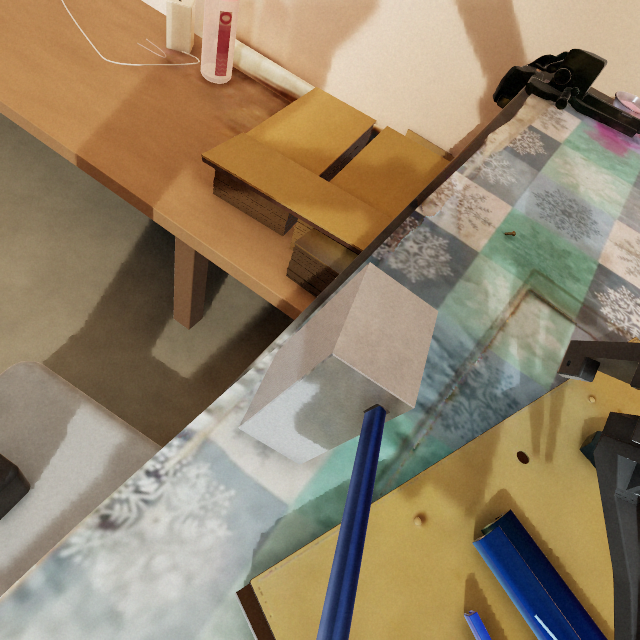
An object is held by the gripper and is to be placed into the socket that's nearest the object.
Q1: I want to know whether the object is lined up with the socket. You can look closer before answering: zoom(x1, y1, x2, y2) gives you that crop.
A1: zoom(320, 370, 450, 500)
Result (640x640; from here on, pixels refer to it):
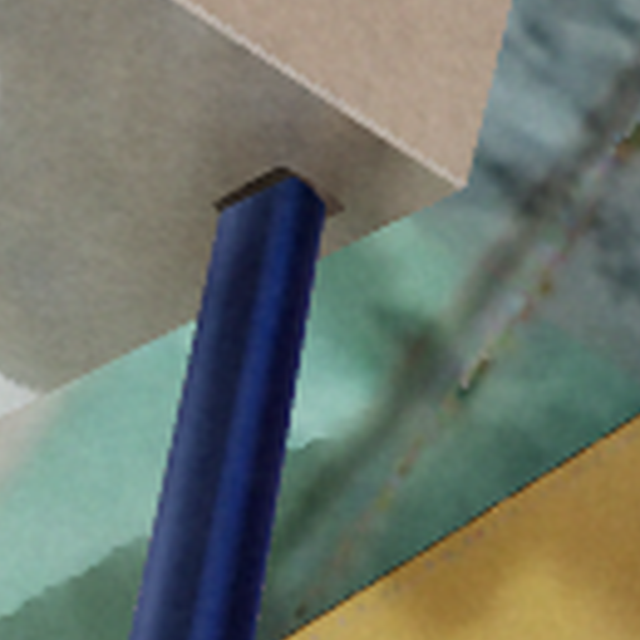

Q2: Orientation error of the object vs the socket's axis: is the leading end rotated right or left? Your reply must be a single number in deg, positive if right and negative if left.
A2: -5

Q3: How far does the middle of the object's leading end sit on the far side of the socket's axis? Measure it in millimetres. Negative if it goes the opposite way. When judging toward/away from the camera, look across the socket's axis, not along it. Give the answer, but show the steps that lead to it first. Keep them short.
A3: Leading end at [274, 208], socket at [278, 205]
Gap along the axis ≈ 3.1 mm
Pushed straight in, it lands at [283, 177]
Its miss has a component of 28.1 px toward the camera
Scale that way ≈ 6.24 px/mm
Offset = 28.1 / 6.24 = 4.5 mm
Final answer: -4.5

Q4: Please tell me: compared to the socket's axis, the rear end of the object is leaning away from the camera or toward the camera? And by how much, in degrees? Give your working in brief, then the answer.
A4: If it were straight, the object would be seen about 59° from end-on
It's seen about 47° from end-on
Its rear end leans 59 - 47 = 12° toward the camera, so its leading end points away from the camera
Final answer: 12° toward

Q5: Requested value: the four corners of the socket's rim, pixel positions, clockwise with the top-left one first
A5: [208, 205], [284, 162], [351, 206], [273, 246]

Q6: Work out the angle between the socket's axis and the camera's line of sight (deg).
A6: 59

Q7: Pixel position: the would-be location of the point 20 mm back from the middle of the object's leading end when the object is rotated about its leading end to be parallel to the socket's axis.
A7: [209, 420]

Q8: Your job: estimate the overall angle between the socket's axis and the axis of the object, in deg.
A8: 13
